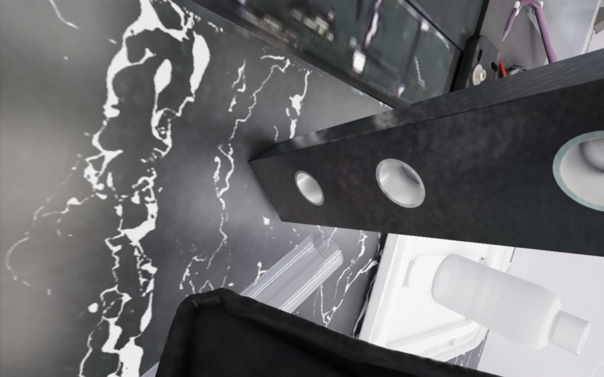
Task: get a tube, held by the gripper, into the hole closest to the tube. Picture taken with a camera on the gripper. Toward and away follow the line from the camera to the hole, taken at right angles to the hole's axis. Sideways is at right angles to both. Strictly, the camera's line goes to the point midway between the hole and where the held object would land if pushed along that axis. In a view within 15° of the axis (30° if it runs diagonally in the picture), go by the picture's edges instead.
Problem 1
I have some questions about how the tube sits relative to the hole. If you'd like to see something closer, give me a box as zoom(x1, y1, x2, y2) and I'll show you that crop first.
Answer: zoom(240, 140, 460, 360)
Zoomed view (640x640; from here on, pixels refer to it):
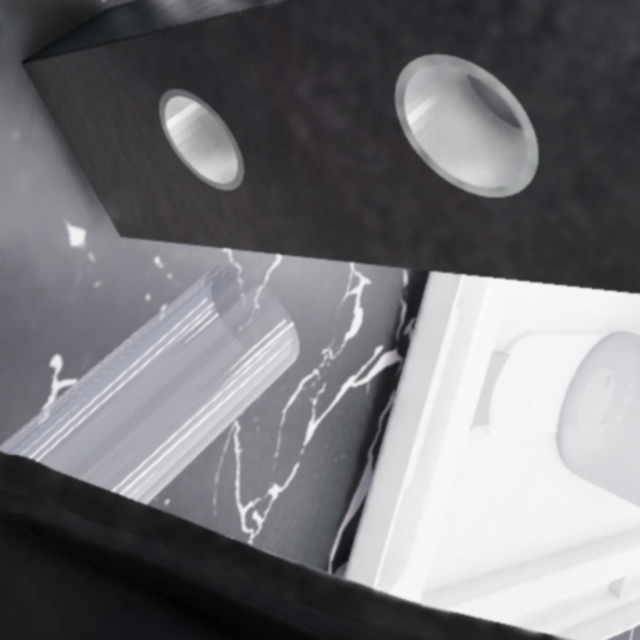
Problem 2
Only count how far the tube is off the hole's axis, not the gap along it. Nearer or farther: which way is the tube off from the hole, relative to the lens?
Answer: Farther
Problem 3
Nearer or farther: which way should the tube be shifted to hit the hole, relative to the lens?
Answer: Nearer
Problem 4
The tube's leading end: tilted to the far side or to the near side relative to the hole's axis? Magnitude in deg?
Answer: Far side, 6°
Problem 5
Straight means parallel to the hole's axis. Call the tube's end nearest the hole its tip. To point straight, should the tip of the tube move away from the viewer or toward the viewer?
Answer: toward
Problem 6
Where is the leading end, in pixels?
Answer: (250, 316)
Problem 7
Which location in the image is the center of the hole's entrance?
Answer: (462, 127)
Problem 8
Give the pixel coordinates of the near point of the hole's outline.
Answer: (500, 94)
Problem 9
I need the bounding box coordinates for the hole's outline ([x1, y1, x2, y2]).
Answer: [404, 65, 526, 187]
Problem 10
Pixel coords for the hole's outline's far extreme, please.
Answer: (429, 156)
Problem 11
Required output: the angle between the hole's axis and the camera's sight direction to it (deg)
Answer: 50°
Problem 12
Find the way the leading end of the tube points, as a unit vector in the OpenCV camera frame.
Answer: [0.68, -0.49, 0.55]
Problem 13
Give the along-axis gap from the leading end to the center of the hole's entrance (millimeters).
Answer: 34.4 mm
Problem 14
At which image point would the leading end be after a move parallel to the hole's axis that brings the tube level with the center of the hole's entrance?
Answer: (454, 136)
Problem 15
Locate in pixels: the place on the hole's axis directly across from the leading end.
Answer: (256, 309)
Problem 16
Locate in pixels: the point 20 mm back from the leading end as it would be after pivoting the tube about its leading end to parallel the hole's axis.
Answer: (99, 450)
